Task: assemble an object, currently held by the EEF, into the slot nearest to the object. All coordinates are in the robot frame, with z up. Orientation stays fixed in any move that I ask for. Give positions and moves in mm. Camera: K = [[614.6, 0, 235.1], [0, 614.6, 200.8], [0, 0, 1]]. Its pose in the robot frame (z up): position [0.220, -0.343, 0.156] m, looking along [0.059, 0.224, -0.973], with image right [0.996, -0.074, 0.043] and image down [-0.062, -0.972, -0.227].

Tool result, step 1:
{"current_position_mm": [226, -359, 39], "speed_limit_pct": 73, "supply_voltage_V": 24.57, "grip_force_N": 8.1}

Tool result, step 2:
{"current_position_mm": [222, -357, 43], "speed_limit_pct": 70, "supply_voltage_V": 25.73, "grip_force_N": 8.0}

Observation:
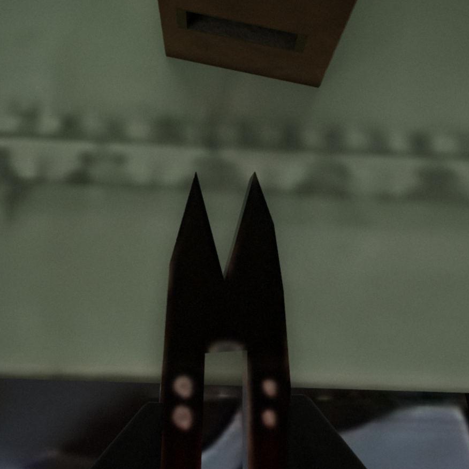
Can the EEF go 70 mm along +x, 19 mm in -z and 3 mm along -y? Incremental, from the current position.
[70, -3, -19]
